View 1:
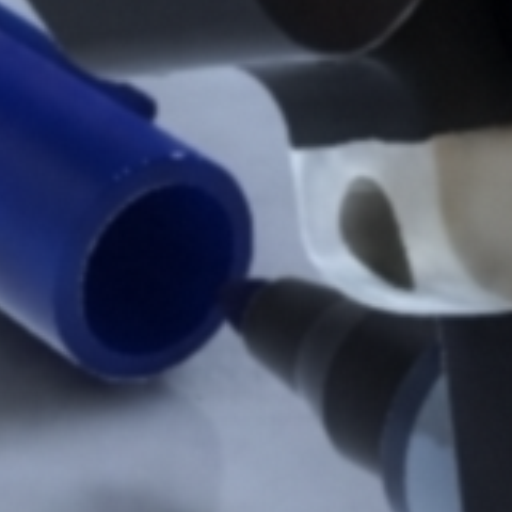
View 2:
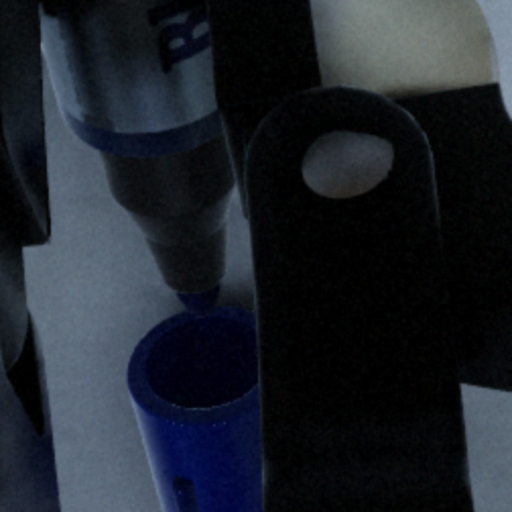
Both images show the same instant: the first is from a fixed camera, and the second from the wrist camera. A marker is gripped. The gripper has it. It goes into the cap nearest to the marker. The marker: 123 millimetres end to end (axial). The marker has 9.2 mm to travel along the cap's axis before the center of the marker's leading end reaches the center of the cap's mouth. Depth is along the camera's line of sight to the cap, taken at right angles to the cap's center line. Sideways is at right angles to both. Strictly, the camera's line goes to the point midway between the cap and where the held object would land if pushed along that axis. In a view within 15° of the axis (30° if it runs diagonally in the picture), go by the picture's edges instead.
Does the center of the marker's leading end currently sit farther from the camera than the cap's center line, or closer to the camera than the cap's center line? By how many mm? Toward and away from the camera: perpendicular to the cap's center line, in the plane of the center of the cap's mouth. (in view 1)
Closer, 2 mm

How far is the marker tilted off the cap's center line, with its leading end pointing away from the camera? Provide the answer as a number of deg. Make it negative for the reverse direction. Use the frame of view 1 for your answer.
3

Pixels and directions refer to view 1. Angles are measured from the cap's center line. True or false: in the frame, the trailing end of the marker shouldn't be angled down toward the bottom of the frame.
False
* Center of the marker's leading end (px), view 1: [224, 291]
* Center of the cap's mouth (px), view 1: [157, 270]
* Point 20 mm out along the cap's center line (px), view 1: [319, 377]
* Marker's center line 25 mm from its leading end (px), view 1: [432, 402]
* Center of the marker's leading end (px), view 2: [203, 314]
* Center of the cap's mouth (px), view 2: [206, 361]
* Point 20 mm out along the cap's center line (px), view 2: [176, 222]
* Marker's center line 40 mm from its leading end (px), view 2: [141, 12]
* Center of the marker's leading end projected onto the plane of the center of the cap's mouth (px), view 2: [216, 375]
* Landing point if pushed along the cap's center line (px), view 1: [150, 243]

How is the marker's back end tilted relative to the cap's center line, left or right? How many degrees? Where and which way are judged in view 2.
0 degrees
